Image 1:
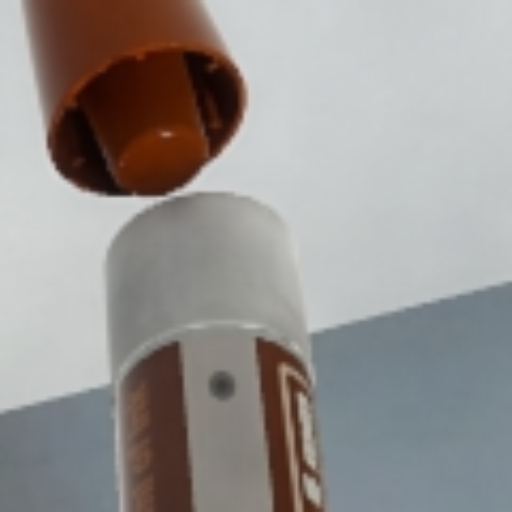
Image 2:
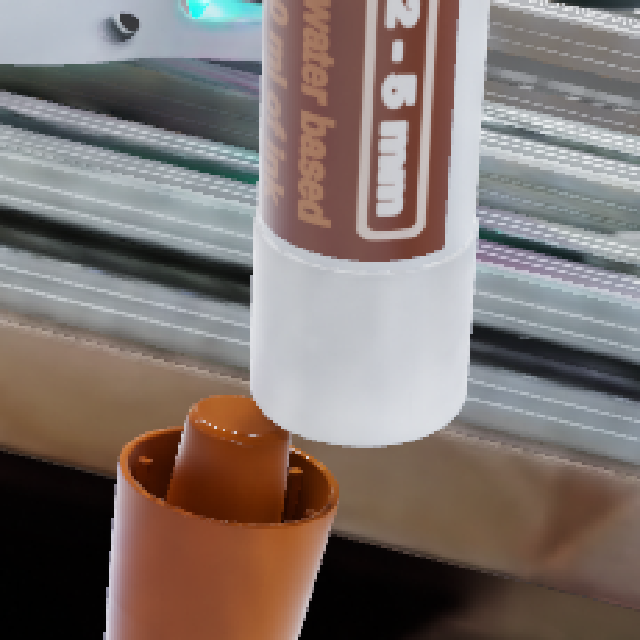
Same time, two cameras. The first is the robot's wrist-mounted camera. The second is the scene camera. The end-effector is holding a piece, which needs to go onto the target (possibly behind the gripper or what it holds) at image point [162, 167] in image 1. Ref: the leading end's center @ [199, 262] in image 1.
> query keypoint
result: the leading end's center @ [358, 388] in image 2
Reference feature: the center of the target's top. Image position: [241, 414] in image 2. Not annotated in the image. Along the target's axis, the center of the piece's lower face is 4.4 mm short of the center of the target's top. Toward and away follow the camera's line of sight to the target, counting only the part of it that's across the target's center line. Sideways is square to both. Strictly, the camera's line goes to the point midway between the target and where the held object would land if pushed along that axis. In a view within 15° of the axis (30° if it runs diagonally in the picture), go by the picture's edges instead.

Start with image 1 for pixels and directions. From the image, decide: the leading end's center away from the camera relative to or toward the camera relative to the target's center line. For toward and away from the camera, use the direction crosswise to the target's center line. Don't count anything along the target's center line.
Away
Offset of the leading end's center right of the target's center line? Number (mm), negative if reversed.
0.3
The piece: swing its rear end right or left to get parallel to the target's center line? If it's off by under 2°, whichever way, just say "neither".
Right
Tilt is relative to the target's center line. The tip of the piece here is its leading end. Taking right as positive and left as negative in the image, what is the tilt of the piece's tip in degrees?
10°
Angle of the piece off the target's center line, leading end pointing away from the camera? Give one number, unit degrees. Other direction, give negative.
7
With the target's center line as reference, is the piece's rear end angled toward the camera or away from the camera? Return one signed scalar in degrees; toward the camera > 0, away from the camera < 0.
7
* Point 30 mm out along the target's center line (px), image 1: [252, 425]
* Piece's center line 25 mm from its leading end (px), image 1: [218, 469]
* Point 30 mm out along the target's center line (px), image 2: [304, 75]
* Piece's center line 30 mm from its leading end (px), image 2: [373, 62]
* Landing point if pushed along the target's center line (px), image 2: [349, 436]
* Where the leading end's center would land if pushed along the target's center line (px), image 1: [187, 227]
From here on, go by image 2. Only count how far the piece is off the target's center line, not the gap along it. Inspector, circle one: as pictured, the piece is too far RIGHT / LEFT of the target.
Right
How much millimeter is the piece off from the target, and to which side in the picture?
9.1 mm to the right
